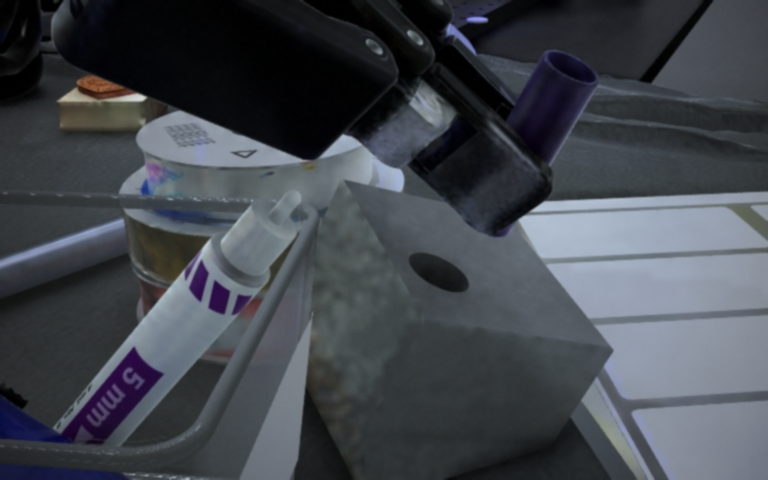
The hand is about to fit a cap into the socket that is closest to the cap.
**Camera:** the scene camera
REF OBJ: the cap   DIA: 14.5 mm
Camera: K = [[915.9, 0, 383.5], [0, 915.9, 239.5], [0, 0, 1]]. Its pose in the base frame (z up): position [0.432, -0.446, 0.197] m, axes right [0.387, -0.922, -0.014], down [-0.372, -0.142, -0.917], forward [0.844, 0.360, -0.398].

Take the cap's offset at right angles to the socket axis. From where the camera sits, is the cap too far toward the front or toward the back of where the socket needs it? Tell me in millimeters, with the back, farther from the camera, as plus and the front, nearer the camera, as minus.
+1.9 mm
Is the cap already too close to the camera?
No
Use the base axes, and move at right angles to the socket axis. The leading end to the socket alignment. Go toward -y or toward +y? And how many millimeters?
3.1 mm +y
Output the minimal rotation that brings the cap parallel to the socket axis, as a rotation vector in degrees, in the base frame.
[-2, 9, 4]
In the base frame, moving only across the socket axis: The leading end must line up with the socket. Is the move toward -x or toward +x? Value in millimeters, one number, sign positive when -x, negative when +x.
2.3
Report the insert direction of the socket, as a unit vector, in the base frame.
[-0.10, 0.40, -0.91]
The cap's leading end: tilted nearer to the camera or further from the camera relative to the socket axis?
Further
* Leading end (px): [484, 218]
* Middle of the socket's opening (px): [439, 272]
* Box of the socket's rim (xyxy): [409, 252, 468, 292]
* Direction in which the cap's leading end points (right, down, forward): [-0.37, 0.73, 0.57]
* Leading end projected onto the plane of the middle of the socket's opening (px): [453, 276]
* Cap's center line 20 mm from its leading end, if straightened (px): [521, 150]
